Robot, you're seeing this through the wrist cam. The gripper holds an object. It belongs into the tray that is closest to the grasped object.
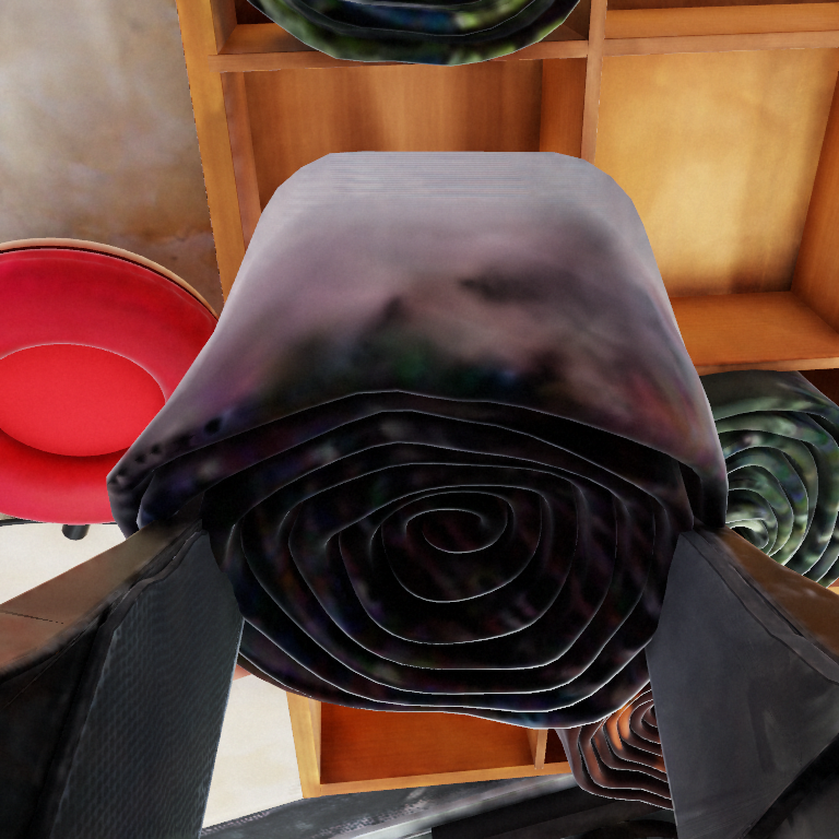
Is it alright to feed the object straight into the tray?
Not yet. Tilt the object's tail end 9 degrees right and 7 degrees closer to the camera, pivoting on its leading end. Shift the object 3 mm left and 8 mm closer to the camera. Then push it straight in.

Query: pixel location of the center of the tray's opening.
(412, 240)

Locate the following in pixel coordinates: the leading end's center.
(446, 330)

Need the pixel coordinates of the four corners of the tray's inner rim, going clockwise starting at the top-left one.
(219, 70), (591, 55), (566, 375), (264, 394)

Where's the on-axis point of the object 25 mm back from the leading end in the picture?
(443, 404)

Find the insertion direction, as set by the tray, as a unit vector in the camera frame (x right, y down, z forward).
[-0.08, -0.53, 0.84]

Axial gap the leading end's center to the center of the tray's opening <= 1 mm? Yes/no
No

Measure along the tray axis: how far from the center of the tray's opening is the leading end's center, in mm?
34 mm

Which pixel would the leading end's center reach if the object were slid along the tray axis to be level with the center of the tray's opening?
(430, 269)
